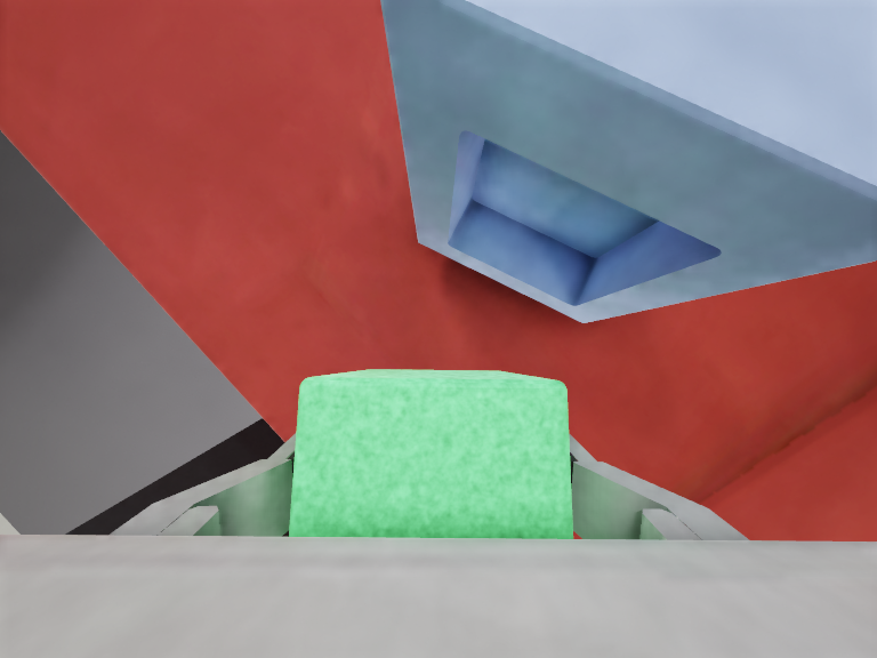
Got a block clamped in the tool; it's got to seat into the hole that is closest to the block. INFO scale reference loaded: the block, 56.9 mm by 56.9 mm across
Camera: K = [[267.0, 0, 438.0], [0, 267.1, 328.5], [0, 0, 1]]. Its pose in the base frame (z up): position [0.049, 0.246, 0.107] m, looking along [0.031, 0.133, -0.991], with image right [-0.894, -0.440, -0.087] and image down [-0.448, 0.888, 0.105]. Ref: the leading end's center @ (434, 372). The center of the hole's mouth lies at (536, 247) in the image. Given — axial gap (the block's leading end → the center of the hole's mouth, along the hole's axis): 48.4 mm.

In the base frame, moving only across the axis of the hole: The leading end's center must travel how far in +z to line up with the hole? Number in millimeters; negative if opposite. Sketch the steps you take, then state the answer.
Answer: Move right ≈ 11.2 mm, along [-1.00, -0.02, 0.09]
Move away from the camera ≈ -4.6 mm, along [-0.10, 0.22, -0.97]
z: 11.2 × 0.09 + -4.6 × -0.97 = 5.5 mm
=> 5.5

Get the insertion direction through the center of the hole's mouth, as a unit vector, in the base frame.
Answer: [0.00, -0.97, -0.22]

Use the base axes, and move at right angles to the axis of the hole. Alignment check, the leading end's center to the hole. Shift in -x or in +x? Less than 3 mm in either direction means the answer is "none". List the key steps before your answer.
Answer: Move right ≈ 11.2 mm, along [-1.00, -0.02, 0.09]
Move away from the camera ≈ -4.6 mm, along [-0.10, 0.22, -0.97]
x: 11.2 × -1.0 + -4.6 × -0.1 = -10.7 mm
=> -x

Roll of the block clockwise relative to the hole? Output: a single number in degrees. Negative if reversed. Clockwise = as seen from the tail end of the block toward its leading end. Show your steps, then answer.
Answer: Across its leading end, its midline runs from (344, 371) to (525, 374)
Matched to the hole, that would run from (343, 371) to (524, 374)
So it's rolled about 0°
=> 0

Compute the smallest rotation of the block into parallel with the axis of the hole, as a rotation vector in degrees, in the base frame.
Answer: [-1, 6, -25]

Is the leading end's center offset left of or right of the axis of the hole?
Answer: Left

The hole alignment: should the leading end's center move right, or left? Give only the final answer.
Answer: Right

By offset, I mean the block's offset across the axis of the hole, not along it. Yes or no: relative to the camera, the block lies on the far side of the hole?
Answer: Yes

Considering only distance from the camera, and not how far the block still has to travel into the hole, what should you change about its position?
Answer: Move it closer to the camera

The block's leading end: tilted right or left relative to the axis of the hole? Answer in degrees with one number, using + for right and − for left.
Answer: -26

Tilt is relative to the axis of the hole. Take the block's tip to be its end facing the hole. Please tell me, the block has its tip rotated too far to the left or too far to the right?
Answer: Too far to the left.

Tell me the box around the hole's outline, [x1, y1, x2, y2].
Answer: [447, 127, 728, 306]

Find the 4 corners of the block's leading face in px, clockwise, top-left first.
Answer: (297, 377), (367, 368), (502, 370), (569, 380)

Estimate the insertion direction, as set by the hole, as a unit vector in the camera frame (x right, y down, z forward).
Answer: [0.45, -0.89, 0.09]

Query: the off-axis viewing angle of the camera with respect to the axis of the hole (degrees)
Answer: 62°

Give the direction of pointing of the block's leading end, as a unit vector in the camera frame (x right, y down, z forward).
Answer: [0.01, -0.99, 0.12]

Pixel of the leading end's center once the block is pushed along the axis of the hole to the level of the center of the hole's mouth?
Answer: (500, 240)

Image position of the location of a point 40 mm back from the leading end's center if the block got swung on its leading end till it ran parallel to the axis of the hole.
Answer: (374, 493)

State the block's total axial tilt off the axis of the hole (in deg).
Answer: 26°
